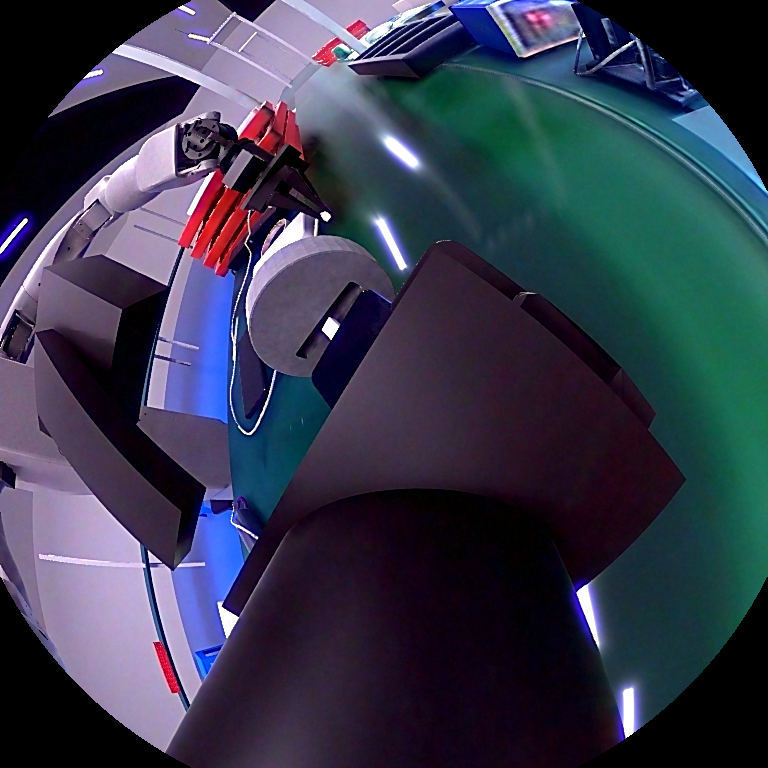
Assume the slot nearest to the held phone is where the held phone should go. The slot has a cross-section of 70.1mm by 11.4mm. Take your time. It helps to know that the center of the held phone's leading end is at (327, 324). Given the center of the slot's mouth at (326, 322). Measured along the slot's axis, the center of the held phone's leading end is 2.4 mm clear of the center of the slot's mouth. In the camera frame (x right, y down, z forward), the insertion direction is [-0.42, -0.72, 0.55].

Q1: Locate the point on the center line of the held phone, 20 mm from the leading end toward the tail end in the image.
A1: (341, 337)
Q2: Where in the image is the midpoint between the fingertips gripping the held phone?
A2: (419, 417)
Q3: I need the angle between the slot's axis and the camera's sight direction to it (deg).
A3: 41
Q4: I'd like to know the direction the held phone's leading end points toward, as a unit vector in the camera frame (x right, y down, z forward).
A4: [-0.58, -0.59, 0.57]
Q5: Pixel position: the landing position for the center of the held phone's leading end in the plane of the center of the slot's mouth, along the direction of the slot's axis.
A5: (326, 322)
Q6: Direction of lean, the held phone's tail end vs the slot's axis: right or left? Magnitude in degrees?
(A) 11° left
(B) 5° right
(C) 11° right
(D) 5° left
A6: C
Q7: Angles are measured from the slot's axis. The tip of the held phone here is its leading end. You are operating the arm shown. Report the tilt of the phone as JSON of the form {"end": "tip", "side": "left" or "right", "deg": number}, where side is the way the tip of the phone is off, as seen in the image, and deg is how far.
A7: {"end": "tip", "side": "left", "deg": 11}
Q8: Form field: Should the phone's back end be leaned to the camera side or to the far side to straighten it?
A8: The back end should be leaned 3° to the far side.
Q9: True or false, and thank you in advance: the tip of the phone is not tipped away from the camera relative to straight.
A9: False
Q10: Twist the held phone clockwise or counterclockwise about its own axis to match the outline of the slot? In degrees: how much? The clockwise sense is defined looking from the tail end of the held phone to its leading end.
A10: 0°
